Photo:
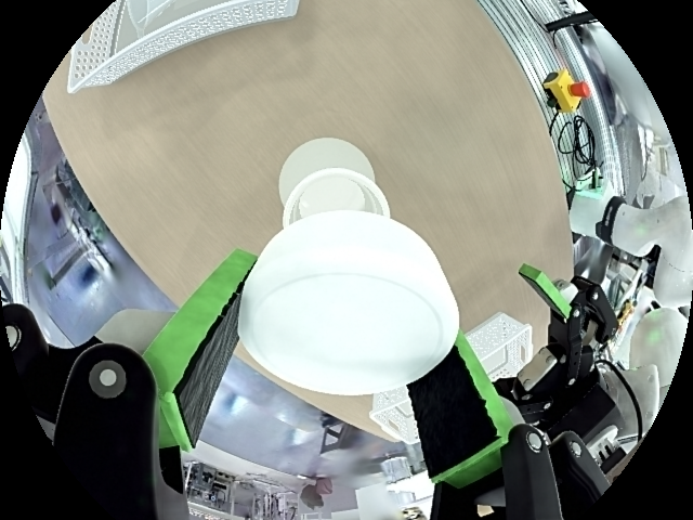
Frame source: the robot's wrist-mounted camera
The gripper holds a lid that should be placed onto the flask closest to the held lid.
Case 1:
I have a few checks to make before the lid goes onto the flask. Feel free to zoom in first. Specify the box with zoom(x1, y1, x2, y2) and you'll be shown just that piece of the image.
zoom(200, 130, 490, 420)
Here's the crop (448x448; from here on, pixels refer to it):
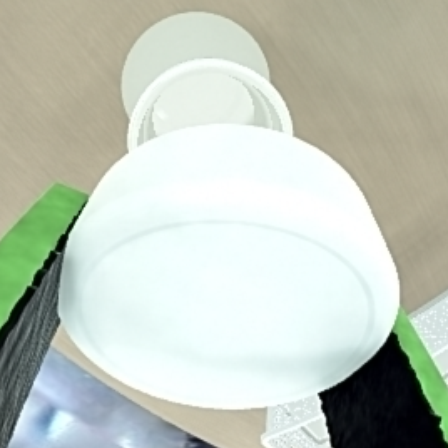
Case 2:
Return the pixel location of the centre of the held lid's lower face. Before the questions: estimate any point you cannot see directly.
[227, 259]
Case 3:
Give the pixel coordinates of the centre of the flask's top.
[211, 146]
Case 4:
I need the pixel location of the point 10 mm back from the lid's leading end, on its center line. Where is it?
[225, 299]
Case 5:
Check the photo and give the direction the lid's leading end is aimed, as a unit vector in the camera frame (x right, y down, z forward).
[0.04, -0.55, 0.83]
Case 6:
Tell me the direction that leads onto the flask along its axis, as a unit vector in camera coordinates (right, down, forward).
[-0.11, -0.41, 0.91]
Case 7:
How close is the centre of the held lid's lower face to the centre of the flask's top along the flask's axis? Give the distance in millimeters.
39.5 mm
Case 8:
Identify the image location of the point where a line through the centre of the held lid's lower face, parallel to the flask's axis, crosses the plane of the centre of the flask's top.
[212, 182]
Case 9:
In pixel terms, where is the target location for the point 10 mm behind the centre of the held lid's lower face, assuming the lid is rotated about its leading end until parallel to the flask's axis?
[234, 292]
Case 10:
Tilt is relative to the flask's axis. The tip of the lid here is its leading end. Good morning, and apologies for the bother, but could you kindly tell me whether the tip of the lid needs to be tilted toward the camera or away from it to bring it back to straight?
Away
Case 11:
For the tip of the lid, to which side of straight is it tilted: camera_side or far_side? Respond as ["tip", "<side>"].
["tip", "camera_side"]
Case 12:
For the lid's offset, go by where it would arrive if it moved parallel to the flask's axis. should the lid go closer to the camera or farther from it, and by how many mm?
closer to the camera, 10.2 mm
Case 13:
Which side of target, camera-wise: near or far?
Far.
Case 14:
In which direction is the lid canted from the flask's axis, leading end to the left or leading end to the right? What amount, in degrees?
10° right
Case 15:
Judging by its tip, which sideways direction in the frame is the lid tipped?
Right
